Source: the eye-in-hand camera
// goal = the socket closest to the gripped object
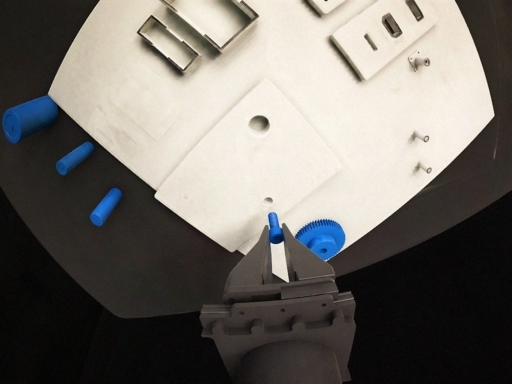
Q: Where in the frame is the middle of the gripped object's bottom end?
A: [272, 215]

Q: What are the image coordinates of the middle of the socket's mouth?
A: [268, 201]

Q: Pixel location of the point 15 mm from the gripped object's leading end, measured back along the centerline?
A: [274, 227]

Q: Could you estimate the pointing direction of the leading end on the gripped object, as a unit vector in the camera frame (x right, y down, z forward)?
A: [-0.07, -0.59, 0.81]

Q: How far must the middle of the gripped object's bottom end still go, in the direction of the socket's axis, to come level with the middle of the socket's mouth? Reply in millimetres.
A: 18.6 mm

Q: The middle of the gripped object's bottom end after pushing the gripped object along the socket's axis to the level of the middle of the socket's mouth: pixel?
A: [270, 203]

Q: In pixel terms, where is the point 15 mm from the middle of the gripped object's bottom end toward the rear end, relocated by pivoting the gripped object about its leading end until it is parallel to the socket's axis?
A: [274, 226]

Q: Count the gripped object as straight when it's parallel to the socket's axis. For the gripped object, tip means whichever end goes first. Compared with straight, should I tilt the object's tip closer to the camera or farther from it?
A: Farther from the camera.

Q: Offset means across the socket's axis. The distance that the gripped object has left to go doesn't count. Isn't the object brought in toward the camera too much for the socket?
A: No

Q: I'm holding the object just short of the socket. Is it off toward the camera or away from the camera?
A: It's off away from the camera.

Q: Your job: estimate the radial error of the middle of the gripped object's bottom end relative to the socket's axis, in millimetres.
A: 3.7
